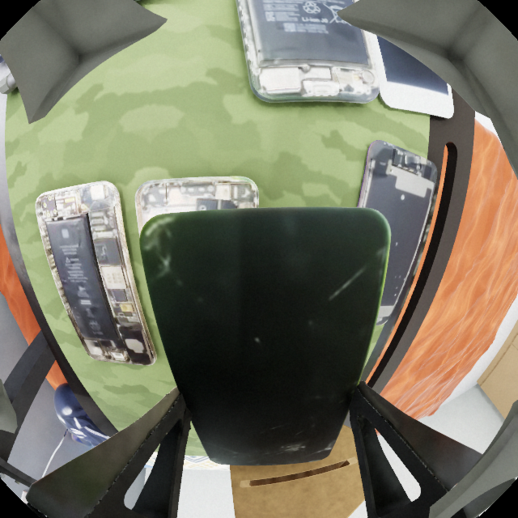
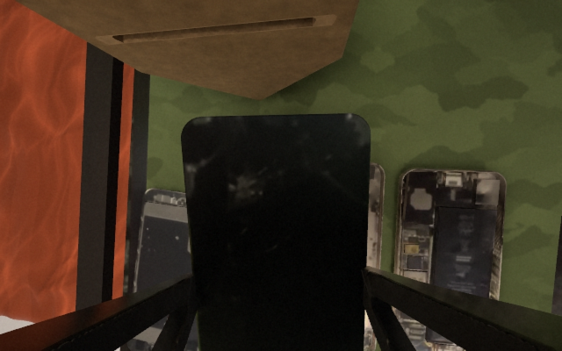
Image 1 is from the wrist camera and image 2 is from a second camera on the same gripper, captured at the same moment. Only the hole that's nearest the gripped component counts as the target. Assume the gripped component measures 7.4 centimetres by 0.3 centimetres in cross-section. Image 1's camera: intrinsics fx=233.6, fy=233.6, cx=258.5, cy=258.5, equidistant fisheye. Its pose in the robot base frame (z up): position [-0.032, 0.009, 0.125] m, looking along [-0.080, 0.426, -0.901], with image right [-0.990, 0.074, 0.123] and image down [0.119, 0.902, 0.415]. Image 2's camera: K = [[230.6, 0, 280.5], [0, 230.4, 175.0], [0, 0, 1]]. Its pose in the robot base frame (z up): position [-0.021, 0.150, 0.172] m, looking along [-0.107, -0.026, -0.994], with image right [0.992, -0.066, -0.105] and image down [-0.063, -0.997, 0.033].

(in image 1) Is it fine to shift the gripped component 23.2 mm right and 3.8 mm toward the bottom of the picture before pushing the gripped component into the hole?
Not yet. Swing the gripped component's rear end 7° toward the bottom of the picture, pivoting on its leading end. Turn it 7° counterclockwise, as seen from its rear end. Then make that move, and guide it straight in.
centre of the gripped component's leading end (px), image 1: [269, 463]
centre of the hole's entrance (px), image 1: [301, 475]
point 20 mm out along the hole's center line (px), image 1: [304, 469]
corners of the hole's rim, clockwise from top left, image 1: [249, 480], [348, 459], [350, 464], [250, 486]
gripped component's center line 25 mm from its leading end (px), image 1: [269, 449]
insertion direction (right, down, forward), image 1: [0.02, 0.91, 0.42]
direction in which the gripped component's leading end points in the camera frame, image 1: [0.03, 0.95, 0.31]
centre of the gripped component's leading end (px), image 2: [275, 114]
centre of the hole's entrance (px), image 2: [210, 31]
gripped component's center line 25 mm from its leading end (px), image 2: [277, 178]
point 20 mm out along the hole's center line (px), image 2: [211, 86]
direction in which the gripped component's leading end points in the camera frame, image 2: [-0.02, -0.99, -0.15]
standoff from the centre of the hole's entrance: 29.8 mm
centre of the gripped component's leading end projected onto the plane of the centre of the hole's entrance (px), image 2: [274, 36]
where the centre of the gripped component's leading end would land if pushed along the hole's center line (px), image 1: [269, 472]
